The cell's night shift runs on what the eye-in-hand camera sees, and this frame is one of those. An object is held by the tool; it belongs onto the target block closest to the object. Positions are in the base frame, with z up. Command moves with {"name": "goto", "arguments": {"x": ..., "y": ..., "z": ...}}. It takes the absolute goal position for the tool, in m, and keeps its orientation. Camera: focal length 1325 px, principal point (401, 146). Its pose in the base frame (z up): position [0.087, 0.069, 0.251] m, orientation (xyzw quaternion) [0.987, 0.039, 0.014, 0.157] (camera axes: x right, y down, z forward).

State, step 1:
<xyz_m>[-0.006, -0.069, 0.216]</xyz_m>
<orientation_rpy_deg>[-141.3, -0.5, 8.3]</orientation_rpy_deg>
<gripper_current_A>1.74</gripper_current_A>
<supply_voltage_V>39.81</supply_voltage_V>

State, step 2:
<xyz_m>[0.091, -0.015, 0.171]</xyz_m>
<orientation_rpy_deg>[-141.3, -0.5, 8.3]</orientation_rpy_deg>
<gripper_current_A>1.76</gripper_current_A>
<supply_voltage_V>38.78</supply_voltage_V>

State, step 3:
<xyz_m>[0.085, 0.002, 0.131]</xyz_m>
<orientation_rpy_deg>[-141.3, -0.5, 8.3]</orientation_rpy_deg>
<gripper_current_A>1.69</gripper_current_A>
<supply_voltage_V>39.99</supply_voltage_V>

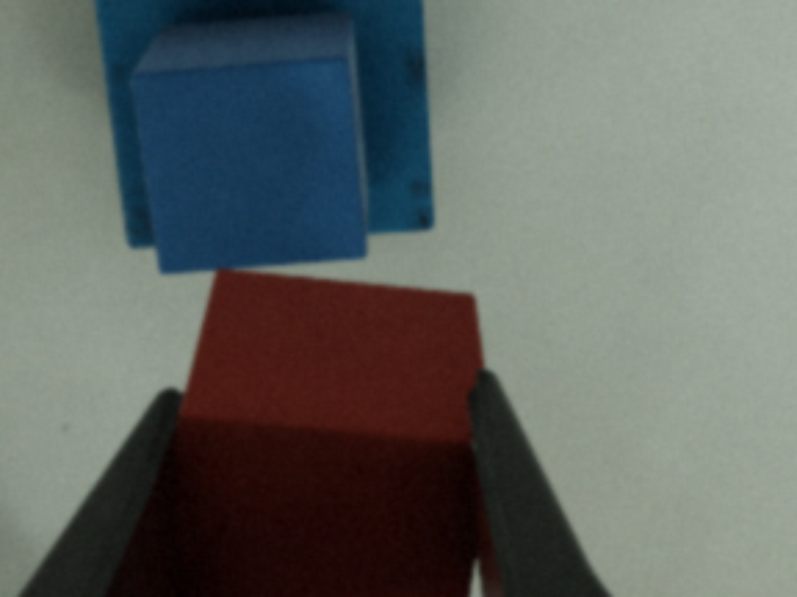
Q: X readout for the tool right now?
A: 0.085 m

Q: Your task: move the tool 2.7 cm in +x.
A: {"name": "goto", "arguments": {"x": 0.112, "y": 0.002, "z": 0.131}}

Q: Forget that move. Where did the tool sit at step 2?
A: [0.091, -0.015, 0.171]
